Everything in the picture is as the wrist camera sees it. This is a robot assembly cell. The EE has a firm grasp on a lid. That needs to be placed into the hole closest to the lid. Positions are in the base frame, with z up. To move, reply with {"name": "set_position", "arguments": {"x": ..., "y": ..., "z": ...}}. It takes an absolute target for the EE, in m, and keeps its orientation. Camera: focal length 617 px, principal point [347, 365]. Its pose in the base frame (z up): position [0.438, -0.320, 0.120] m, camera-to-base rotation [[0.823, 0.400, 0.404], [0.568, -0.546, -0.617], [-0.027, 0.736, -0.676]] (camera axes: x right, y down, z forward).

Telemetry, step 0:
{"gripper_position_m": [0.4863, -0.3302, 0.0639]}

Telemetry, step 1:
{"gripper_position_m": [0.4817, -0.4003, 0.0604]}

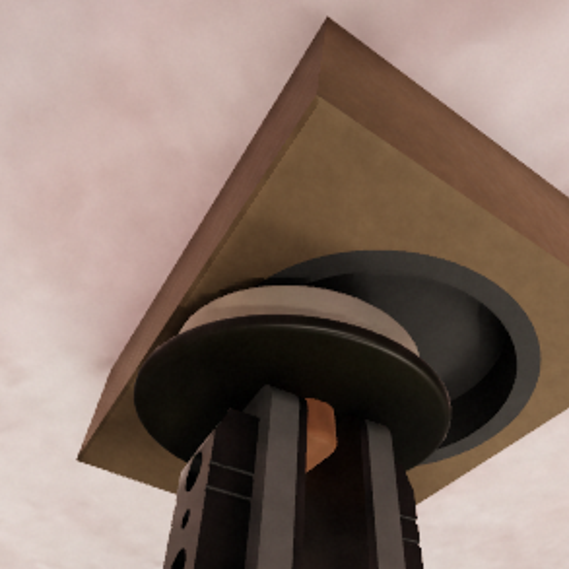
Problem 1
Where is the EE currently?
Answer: [0.4817, -0.4003, 0.0604]

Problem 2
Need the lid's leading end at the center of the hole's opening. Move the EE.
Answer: {"name": "set_position", "arguments": {"x": 0.4992, "y": -0.3981, "z": 0.0564}}

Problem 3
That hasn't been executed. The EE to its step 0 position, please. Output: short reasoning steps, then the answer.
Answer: Now at [0.4817, -0.4003, 0.0604]
Move by [0.0046, 0.0701, 0.0035]
x: 0.4817 + 0.0046 = 0.4863
y: -0.4003 + 0.0701 = -0.3302
z: 0.0604 + 0.0035 = 0.0639
=> {"name": "set_position", "arguments": {"x": 0.4863, "y": -0.3302, "z": 0.0639}}
